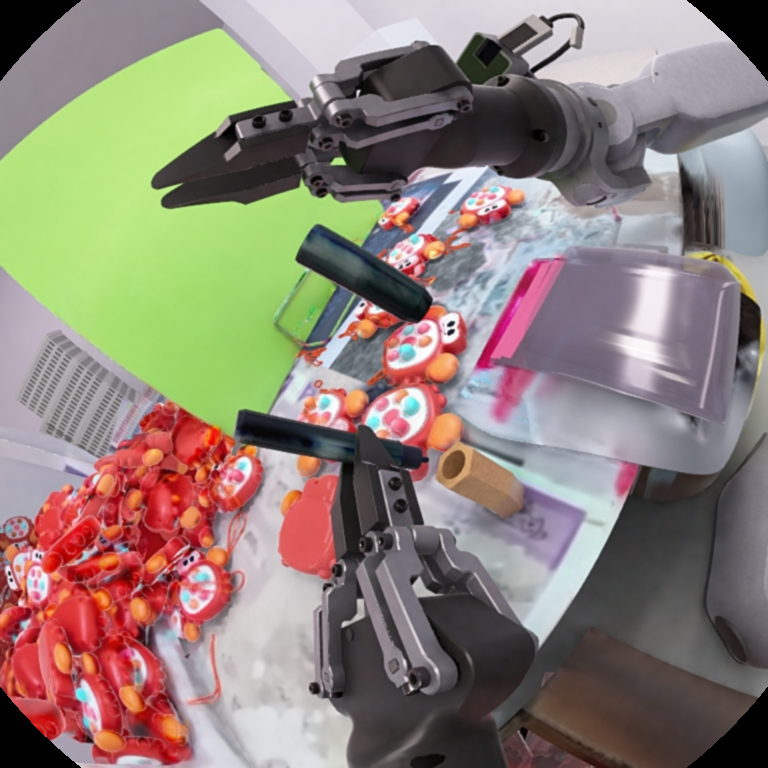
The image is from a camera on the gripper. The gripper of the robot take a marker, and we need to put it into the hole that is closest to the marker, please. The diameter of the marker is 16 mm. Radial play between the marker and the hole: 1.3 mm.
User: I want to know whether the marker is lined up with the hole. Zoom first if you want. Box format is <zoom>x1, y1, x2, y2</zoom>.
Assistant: <zoom>320, 350, 520, 550</zoom>
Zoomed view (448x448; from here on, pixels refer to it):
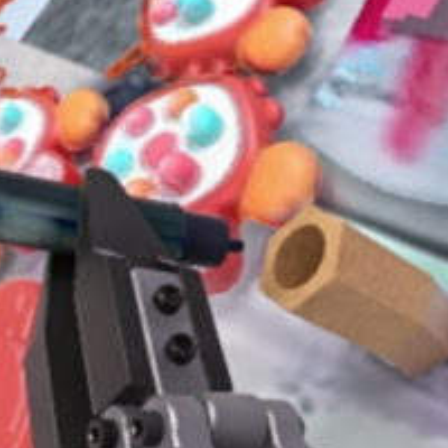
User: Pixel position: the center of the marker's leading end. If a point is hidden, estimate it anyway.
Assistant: [243, 246]
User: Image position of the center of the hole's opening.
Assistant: [299, 256]
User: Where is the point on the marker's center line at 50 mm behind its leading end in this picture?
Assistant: [53, 216]
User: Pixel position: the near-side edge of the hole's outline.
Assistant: [319, 267]
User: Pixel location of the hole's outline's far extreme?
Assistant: [279, 246]
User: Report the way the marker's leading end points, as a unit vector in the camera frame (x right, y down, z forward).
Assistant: [0.87, 0.24, 0.44]
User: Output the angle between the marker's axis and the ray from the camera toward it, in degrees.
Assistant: 54°
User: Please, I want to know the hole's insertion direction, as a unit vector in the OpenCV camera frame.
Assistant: [0.78, 0.50, 0.38]
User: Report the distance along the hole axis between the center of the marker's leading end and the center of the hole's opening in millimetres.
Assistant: 19.2 mm
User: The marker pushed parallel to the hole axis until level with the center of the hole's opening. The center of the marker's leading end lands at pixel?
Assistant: [296, 275]
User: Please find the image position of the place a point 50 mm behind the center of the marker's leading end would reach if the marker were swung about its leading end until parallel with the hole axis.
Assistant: [74, 154]
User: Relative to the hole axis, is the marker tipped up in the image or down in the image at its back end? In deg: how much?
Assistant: Down, 16°
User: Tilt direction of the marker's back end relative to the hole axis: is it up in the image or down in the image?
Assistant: Down
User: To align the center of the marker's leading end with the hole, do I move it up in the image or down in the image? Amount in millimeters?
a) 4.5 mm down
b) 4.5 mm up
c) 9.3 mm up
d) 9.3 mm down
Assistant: b
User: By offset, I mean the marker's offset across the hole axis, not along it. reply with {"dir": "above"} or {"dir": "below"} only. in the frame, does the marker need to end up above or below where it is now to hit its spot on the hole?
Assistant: {"dir": "above"}
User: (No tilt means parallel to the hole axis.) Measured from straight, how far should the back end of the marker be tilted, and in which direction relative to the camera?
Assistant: 2°, away from the camera
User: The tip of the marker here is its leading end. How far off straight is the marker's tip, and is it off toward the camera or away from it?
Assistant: 2°, away from the camera
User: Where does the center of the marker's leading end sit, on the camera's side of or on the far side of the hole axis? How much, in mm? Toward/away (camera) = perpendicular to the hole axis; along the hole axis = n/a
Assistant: Camera's side, 2.7 mm
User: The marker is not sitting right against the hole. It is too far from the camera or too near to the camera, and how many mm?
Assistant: Too near to the camera, by 2.7 mm.
